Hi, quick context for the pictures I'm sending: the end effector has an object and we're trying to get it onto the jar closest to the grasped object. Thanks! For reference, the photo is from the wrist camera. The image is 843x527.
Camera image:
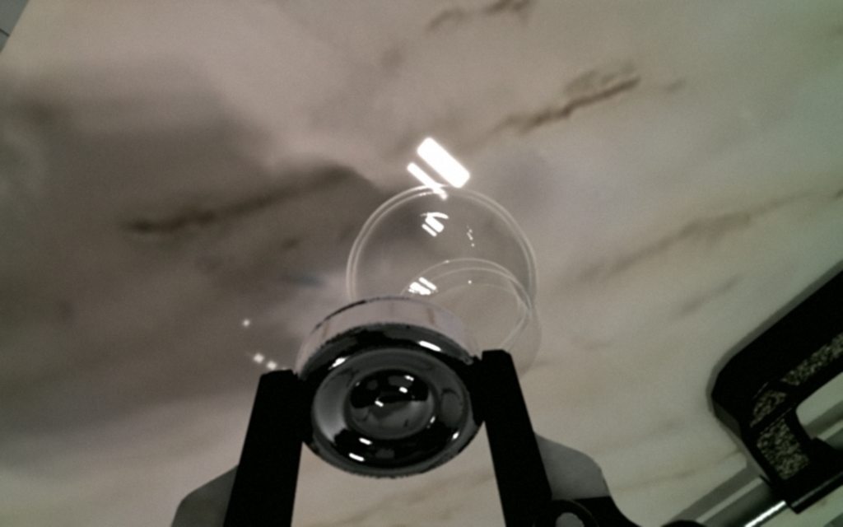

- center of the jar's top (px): [470, 346]
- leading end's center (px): [390, 375]
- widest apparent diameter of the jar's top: 151 px
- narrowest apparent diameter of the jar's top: 123 px
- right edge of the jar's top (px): [543, 324]
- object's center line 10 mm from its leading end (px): [390, 399]
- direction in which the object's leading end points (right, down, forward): [-0.08, -0.41, 0.91]
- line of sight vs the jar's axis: 37.4°
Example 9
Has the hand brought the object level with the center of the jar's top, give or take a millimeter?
no
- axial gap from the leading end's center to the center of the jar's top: 10.1 mm
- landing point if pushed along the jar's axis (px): [387, 354]
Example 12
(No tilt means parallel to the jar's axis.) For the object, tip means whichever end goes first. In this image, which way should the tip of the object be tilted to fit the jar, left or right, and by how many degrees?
Left, 4.5 degrees
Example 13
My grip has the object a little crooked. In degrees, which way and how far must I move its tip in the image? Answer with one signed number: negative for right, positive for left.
4.5°
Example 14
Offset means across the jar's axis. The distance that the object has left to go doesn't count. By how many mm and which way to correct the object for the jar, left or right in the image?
25.4 mm right
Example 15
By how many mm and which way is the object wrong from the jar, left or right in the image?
25.4 mm left
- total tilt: 4.5°
